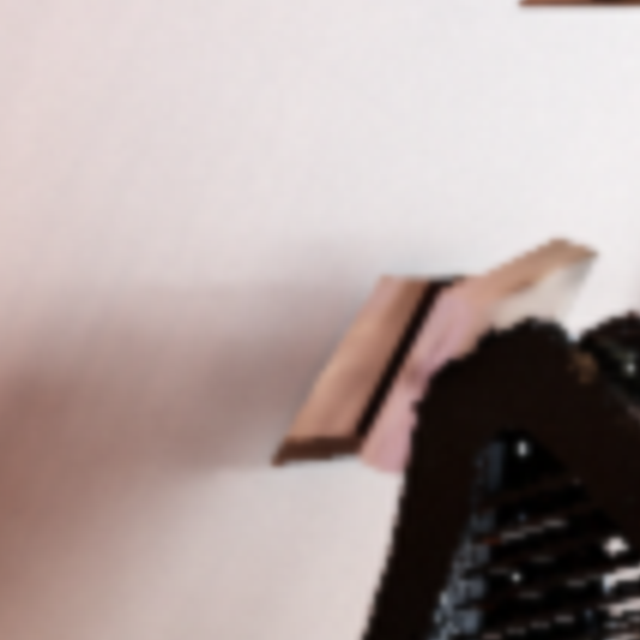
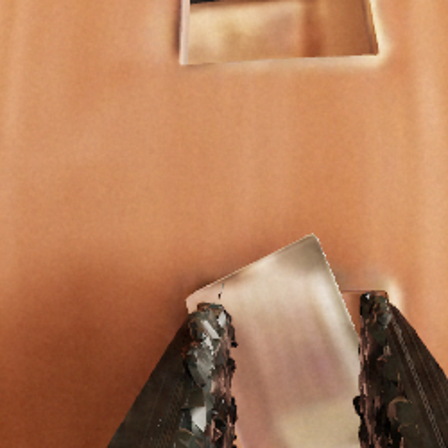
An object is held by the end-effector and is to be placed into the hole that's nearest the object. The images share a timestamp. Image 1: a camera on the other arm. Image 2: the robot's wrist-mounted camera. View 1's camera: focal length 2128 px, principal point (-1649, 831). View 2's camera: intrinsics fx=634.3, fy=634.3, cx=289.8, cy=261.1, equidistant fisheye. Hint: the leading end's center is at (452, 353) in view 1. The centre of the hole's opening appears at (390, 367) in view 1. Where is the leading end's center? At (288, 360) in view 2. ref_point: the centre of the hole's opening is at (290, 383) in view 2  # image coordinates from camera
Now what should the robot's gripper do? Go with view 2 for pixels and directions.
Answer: Swing the object's back end 7° toward the top of the picture, pivoting on its leading end. Move the object 4.5 mm toward the bottom of the picture. Then slide it straight in.
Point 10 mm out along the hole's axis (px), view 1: (461, 386)
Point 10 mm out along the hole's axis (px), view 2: (290, 392)
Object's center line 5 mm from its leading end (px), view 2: (288, 367)
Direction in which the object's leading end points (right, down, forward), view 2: [0.01, -0.06, 1.00]
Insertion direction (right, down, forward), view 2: [-0.01, 0.06, 1.00]
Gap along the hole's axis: 6.8 mm
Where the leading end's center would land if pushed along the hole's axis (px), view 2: (288, 356)
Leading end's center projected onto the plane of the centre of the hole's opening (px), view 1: (404, 340)

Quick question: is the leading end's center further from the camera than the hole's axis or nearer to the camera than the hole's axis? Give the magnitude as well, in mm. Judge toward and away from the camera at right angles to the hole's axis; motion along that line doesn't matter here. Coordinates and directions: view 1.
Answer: Nearer, 0.9 mm
